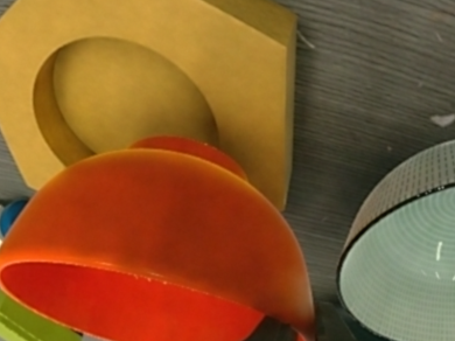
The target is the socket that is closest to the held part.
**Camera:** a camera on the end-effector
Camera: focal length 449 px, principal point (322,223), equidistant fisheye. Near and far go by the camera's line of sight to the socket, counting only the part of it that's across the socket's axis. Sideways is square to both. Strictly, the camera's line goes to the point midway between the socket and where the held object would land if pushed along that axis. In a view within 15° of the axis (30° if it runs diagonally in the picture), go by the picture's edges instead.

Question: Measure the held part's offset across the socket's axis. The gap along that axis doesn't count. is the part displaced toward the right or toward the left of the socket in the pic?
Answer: toward the right

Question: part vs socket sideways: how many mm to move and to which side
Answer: 30.8 mm, left

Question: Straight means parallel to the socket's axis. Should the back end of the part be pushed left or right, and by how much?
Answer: Left, 7°

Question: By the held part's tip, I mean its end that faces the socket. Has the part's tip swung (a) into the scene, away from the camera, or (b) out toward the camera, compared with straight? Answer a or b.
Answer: b

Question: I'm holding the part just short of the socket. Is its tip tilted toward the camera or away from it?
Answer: Toward the camera.
